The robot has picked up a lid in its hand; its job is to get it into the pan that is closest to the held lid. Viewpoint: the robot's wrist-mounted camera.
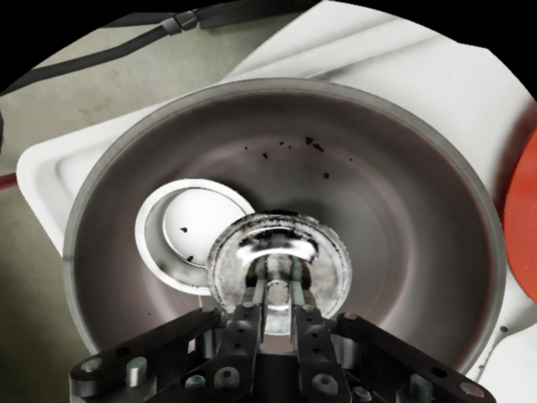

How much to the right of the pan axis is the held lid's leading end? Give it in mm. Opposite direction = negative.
0.2
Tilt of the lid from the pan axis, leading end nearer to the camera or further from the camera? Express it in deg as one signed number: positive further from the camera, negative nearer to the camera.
0
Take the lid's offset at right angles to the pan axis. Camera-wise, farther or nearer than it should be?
Nearer
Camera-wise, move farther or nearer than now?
Farther
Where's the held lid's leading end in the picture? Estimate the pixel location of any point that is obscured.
x=278, y=276
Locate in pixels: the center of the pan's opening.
x=277, y=312
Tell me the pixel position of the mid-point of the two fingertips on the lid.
x=277, y=296
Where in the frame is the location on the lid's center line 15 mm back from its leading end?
x=277, y=291
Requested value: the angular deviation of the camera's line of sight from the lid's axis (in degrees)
34 degrees
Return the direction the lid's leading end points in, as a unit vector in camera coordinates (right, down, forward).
[0.04, -0.33, 0.94]
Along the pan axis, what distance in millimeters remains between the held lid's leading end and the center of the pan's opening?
3.5 mm
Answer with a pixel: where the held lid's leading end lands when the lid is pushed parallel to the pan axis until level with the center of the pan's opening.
x=278, y=273
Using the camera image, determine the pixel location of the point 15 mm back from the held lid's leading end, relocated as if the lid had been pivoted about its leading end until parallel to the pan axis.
x=277, y=291
